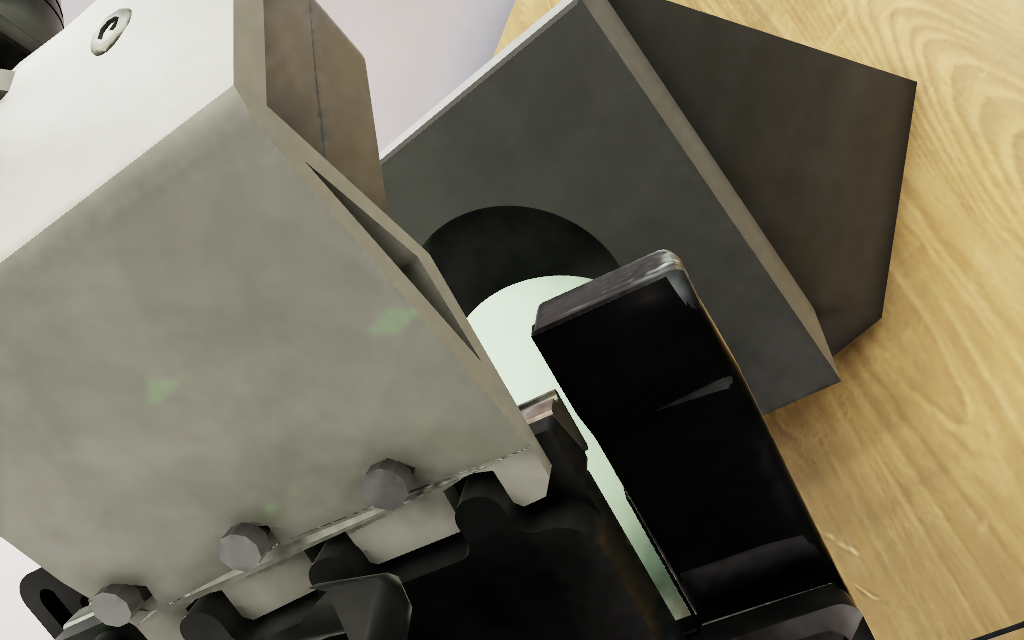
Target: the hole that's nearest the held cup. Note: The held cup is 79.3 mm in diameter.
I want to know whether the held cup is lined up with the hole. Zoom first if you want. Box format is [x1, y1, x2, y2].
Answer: [290, 30, 840, 580]
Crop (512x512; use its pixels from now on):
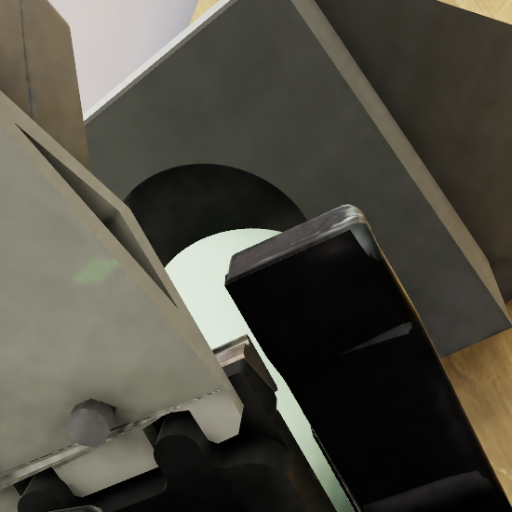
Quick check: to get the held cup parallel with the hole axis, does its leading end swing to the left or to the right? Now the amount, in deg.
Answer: 8 deg right
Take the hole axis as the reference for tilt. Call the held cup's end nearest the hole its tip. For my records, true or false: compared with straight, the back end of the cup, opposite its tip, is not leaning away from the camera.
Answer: True
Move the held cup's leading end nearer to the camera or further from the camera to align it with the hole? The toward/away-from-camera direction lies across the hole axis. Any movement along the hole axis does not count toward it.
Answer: Nearer
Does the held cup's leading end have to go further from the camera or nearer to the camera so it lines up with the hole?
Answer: Nearer
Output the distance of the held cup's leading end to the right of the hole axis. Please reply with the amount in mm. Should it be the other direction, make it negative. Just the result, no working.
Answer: 20
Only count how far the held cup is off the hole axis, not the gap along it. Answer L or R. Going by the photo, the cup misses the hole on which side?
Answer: R
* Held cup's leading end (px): (251, 319)
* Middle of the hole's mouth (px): (211, 263)
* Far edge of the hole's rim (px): (194, 345)
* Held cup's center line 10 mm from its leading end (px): (252, 335)
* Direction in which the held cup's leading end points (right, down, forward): [0.02, -0.51, 0.86]
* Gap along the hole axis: 8 mm
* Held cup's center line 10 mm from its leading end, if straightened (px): (248, 335)
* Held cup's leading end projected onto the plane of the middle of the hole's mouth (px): (253, 307)
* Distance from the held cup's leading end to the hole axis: 25 mm
